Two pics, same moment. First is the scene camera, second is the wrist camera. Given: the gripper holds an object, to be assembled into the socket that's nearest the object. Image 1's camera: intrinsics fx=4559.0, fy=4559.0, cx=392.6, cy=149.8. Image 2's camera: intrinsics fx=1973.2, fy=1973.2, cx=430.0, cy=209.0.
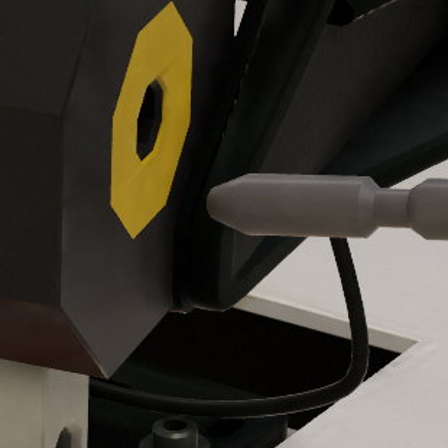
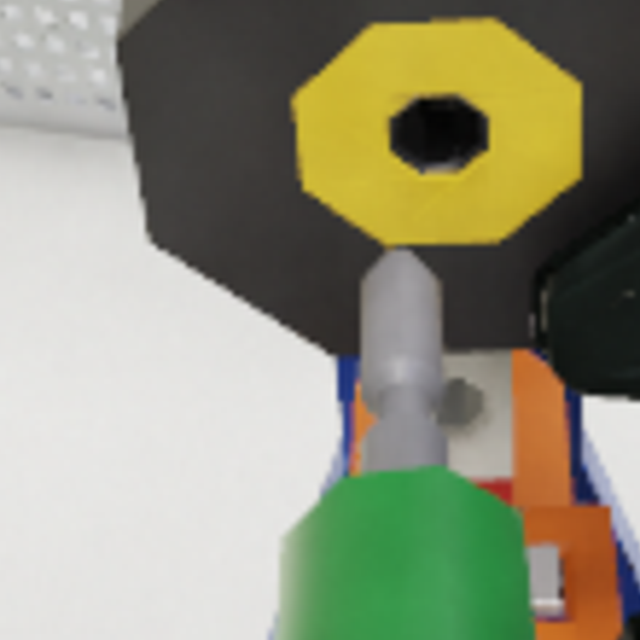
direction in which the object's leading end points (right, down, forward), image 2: [-0.03, -0.53, 0.85]
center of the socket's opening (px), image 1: (151, 120)

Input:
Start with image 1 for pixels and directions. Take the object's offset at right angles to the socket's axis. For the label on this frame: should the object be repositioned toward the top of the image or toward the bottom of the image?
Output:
Top

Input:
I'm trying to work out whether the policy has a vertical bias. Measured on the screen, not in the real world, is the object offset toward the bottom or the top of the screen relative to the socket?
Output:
Bottom
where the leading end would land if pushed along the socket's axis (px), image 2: (397, 198)
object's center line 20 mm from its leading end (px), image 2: (403, 426)
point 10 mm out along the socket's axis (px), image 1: (246, 136)
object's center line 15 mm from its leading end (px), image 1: (355, 207)
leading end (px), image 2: (399, 263)
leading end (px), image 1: (210, 202)
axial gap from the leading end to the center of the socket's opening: 7.7 mm
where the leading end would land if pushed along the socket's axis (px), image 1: (136, 189)

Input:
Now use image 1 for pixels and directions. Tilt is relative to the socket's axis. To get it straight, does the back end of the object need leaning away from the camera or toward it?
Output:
Away from the camera

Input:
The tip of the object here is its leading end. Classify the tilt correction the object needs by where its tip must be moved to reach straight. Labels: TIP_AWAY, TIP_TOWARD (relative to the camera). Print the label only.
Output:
TIP_TOWARD

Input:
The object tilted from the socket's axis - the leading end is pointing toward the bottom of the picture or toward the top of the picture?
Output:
down
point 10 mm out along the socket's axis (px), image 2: (443, 221)
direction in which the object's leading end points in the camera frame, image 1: [-0.95, -0.02, 0.31]
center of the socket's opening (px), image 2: (439, 136)
